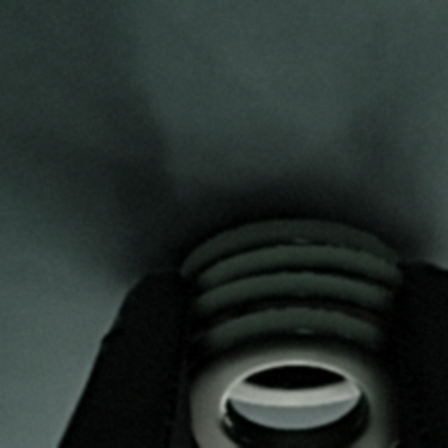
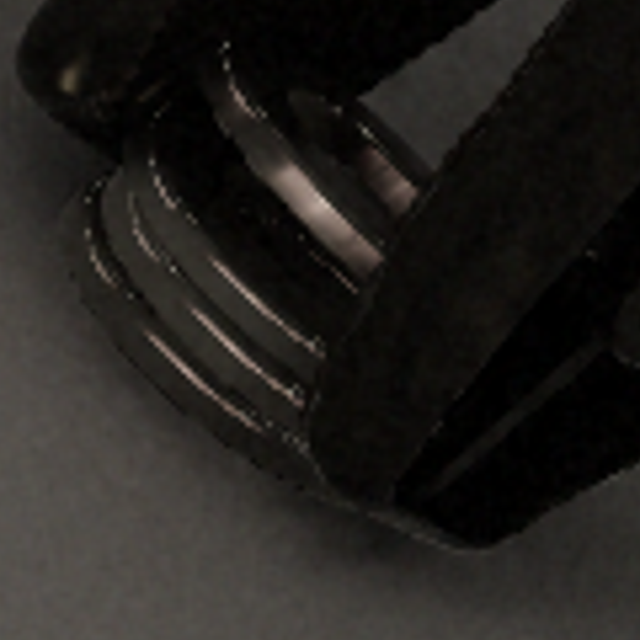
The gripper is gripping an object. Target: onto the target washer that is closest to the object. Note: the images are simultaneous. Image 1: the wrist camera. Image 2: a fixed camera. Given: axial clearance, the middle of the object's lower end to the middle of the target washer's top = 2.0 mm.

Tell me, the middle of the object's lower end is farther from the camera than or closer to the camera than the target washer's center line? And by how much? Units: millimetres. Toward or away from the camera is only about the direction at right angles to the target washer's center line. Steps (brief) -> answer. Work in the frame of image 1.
Image 1: leading end at [293, 386], target washer at [293, 356]
Image 2: leading end at [352, 212], target washer at [331, 248]
Let g be the gap along the axis, d the offset away from image 1's camera, and s the offset to the right in image 1
s ≈ -0.1 mm
In image 1 it looks 2.0 mm out along the axis: 0.92 g + 0.4 d = 2.0
In image 2 it looks 1.8 mm out along the axis: 0.94 g - 0.29 d - 0.18 s = 1.8
Solving: g = 2.0 mm, d = 0.4 mm
Answer: Farther, 0.4 mm
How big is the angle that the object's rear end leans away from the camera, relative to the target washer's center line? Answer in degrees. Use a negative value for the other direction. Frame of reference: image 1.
-10
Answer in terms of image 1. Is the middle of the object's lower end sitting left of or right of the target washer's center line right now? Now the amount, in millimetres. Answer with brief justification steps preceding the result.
Leading end at [293, 386], target washer at [293, 356]
Gap along the axis ≈ 2.0 mm
Pushed straight on, it lands at [293, 359]
Its miss has a component of 0.8 px left
Scale that way ≈ 12.22 px/mm
Offset = 0.8 / 12.22 = 0.1 mm
Answer: Left, 0.1 mm
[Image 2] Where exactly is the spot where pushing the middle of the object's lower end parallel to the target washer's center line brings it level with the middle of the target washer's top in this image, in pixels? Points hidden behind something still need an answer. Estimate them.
[324, 246]
